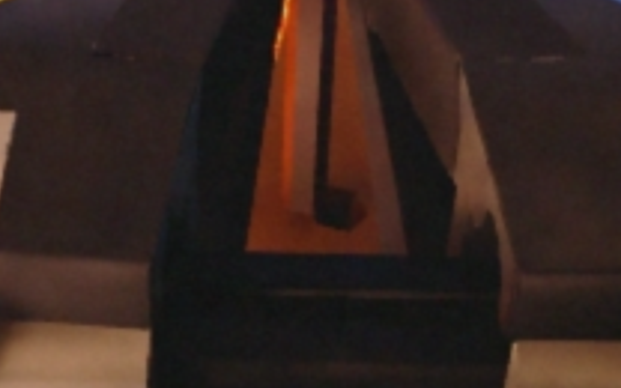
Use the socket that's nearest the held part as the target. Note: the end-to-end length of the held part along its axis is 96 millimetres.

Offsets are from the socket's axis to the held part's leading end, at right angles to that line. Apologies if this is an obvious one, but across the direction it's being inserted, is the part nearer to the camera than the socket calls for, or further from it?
nearer
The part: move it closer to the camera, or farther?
Farther
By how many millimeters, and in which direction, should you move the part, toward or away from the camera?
3 mm away from the camera
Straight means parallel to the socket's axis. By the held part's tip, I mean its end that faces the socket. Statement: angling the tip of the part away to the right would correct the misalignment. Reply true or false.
false
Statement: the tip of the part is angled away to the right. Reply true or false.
true
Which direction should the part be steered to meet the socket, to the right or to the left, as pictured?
It should be steered to the right.
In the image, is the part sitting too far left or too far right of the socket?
Left
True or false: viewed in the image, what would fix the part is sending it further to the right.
True
